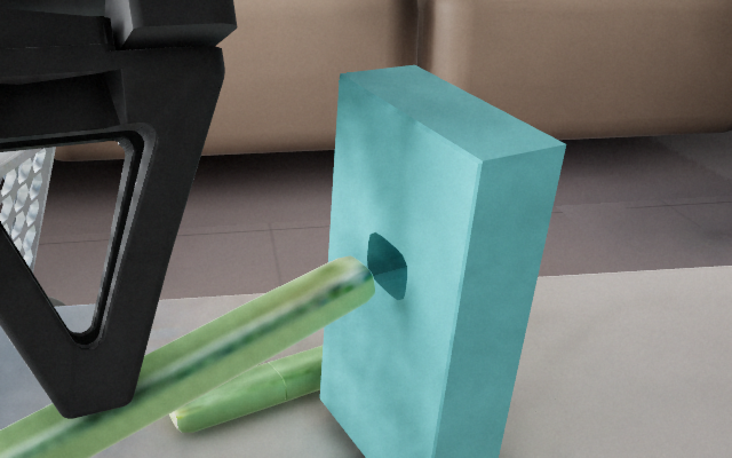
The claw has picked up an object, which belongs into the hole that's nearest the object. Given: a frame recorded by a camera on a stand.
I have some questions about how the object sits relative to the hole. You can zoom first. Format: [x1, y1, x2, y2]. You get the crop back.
[150, 100, 490, 440]
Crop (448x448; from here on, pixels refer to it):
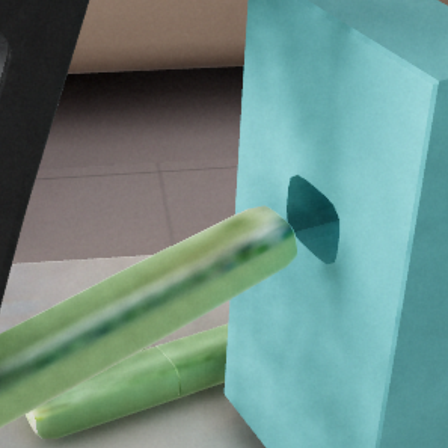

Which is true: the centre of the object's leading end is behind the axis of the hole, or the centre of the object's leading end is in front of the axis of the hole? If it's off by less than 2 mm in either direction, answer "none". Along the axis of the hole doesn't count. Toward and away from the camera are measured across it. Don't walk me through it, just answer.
none

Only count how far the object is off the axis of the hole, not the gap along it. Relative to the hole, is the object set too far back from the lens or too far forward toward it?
Too far forward toward the lens, 1.5 mm.

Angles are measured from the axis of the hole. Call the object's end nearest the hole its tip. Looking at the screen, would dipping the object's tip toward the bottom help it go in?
Yes

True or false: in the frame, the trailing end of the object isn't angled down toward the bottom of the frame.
False

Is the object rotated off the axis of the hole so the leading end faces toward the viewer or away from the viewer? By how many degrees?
8 deg toward

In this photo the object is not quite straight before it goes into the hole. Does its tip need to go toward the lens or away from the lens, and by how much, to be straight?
Away from the lens, 8°

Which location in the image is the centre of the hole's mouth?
(312,219)

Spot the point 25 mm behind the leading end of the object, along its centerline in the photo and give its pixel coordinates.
(173,287)

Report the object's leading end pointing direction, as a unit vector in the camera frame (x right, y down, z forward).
[0.83, -0.42, 0.37]

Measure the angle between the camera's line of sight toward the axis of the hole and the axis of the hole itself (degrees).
60

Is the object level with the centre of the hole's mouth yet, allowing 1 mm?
no

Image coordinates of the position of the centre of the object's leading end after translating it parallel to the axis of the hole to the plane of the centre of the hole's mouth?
(316,220)
